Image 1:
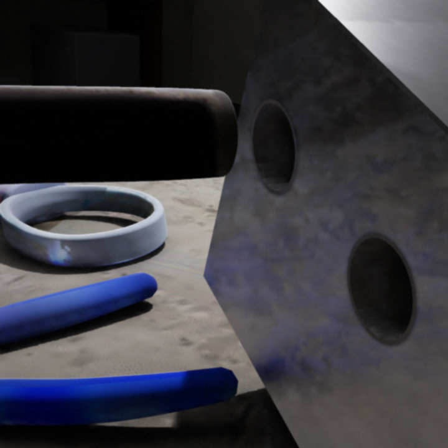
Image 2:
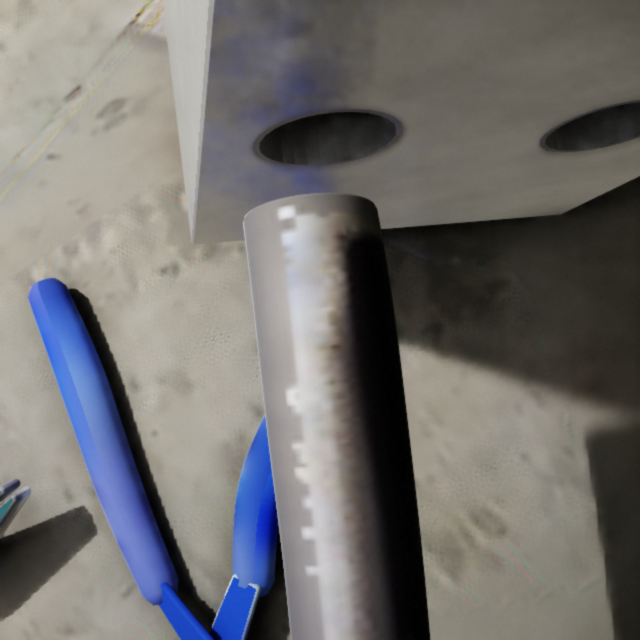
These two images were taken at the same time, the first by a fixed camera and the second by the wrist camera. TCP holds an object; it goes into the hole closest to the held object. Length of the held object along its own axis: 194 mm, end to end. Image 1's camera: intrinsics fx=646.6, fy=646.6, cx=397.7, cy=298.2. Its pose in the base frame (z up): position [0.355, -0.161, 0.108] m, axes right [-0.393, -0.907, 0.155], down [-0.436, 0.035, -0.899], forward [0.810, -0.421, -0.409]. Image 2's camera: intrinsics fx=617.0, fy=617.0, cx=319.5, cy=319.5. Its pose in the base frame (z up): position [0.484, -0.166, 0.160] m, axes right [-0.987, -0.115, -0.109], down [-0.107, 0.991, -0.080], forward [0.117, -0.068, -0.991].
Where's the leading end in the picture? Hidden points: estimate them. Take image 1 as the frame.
[222, 134]
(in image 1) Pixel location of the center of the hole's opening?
[272, 148]
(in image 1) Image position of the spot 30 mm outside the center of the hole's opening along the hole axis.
[132, 148]
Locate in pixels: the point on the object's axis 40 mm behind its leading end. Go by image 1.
[7, 134]
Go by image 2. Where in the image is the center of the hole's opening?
[328, 141]
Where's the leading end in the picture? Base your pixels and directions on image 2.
[309, 210]
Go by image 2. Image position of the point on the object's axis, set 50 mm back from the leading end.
[357, 585]
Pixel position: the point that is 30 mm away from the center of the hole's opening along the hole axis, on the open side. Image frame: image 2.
[358, 352]
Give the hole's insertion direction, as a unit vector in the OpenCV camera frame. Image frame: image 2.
[-0.14, -0.99, 0.10]
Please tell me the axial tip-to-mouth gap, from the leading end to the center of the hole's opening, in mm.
10.0 mm
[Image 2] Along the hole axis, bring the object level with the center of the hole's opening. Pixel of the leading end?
[299, 140]
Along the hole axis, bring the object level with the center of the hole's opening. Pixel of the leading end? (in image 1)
[265, 134]
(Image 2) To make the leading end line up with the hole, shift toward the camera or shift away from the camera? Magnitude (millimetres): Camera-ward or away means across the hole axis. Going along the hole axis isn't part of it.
Away, 1.7 mm
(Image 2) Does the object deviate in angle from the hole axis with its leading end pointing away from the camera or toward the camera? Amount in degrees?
Toward, 1°
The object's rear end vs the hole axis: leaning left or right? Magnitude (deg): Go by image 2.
Left, 1°
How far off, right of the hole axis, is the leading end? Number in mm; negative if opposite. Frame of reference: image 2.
-3.9
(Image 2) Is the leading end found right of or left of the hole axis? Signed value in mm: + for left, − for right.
3.9
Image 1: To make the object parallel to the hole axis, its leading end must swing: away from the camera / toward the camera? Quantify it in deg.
Away, 1°
